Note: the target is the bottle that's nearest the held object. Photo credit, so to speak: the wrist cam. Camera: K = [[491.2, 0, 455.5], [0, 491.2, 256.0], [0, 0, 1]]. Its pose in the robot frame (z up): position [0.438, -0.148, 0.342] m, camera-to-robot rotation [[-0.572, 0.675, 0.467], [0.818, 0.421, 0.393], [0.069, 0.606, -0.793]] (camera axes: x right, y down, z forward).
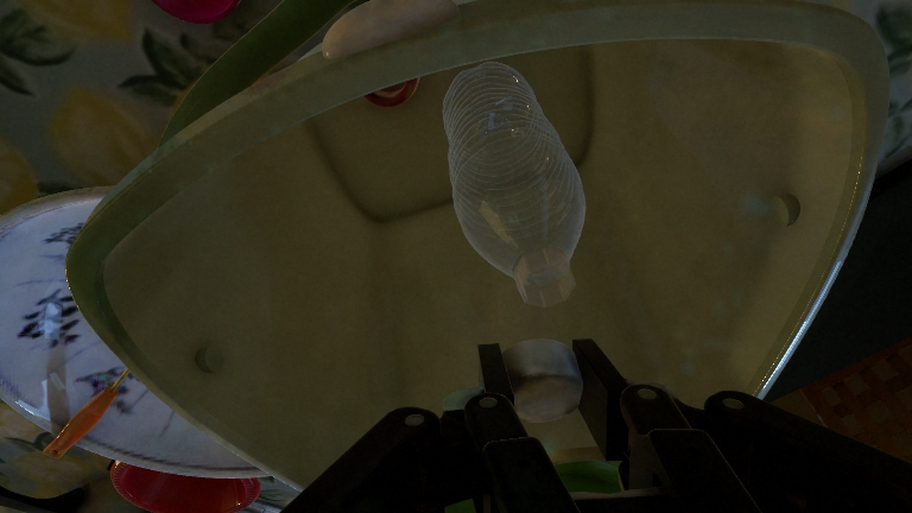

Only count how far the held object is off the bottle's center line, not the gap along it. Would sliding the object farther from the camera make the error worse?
Yes

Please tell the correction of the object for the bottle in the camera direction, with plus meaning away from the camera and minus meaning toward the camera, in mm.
-2 mm

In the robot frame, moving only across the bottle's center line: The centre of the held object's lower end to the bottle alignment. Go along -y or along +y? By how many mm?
+y, 6 mm

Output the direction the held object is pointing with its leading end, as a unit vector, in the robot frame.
[-0.04, 0.01, -1.00]

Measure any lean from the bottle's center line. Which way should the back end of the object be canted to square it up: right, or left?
It should be canted right.

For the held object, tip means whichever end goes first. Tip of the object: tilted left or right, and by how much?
Right by 2.1°

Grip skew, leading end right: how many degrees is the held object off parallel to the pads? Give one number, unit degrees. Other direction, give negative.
0.2

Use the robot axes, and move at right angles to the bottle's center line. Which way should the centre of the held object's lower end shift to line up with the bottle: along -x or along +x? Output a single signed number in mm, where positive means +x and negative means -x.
-10

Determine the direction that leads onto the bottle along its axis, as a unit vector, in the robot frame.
[0.00, 0.00, -1.00]

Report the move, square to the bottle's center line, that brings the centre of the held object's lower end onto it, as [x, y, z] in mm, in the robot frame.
[-10.4, 5.9, 0.0]

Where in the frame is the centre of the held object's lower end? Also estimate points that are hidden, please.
(535, 364)

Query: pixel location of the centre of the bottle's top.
(546, 286)

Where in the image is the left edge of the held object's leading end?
(495, 373)

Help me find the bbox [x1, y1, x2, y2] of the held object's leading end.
[494, 336, 576, 389]

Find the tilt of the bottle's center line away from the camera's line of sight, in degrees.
43.2°

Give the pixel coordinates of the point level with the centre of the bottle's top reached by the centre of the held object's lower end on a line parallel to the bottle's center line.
(518, 297)

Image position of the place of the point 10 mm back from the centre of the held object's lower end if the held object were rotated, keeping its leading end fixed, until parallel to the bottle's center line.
(541, 388)

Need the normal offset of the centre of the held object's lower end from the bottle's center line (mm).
12 mm
